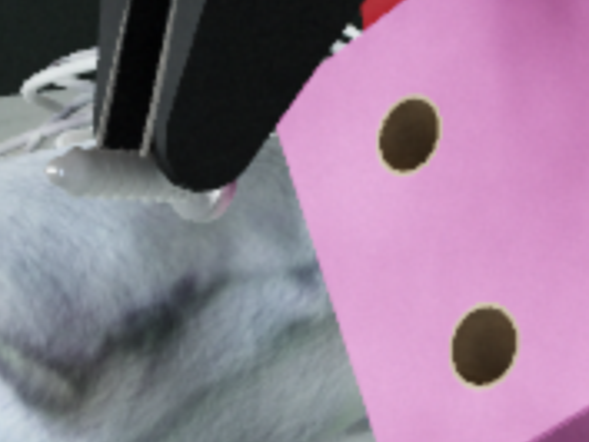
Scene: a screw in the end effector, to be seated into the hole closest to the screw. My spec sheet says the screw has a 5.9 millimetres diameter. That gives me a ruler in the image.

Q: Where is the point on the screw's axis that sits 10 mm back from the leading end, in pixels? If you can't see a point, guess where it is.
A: (109, 174)
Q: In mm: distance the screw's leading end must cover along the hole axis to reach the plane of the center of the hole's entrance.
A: 34.5 mm
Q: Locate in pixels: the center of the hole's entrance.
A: (483, 346)
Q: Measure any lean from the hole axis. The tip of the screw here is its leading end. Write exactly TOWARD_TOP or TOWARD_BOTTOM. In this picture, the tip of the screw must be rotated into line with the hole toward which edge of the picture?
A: TOWARD_BOTTOM
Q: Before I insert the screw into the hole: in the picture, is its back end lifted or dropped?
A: Dropped
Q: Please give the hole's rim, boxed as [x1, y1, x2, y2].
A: [451, 307, 516, 385]
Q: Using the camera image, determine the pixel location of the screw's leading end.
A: (216, 179)
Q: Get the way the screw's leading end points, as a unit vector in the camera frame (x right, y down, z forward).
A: [0.62, -0.03, 0.78]
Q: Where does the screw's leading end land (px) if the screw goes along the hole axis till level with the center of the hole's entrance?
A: (497, 275)
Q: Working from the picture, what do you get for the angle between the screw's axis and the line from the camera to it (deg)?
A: 45.4
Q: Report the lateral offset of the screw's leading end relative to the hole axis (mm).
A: 6.2
